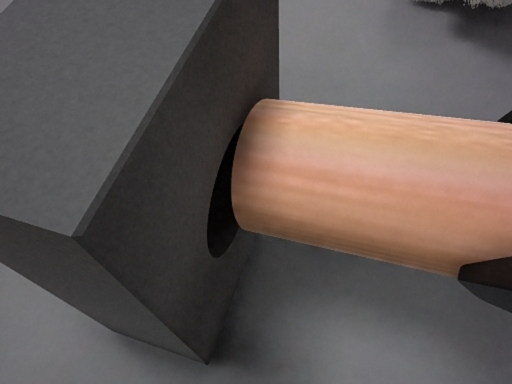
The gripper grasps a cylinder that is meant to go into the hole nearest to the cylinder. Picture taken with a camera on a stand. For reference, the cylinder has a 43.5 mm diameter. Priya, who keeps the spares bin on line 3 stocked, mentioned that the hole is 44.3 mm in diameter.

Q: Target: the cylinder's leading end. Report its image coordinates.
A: (259, 165)

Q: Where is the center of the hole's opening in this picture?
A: (235, 190)

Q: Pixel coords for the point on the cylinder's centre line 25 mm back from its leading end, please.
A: (333, 177)

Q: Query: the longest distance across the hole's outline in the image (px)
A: 141

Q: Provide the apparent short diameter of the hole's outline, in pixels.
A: 37

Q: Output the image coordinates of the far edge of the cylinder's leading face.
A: (277, 171)

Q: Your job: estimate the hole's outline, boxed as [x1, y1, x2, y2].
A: [207, 121, 257, 257]

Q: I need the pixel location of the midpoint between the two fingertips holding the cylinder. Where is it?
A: (487, 210)

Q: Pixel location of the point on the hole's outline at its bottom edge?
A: (218, 257)

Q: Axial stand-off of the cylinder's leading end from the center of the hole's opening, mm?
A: 4 mm

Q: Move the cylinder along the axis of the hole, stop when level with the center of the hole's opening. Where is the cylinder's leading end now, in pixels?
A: (246, 162)

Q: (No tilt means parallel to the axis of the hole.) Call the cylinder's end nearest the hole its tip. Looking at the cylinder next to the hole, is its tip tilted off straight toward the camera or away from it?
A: Its tip is tilted off away from the camera.

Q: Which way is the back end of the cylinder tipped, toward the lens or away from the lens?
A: Toward the lens

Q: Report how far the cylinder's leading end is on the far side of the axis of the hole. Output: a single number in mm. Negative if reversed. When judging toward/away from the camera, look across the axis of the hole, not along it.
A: 6

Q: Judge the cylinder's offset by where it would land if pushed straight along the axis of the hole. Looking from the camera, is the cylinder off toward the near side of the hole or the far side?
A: Far side

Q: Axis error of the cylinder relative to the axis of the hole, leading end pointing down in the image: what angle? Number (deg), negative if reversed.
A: 4

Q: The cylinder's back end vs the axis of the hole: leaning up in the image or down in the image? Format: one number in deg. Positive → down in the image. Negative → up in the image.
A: -4
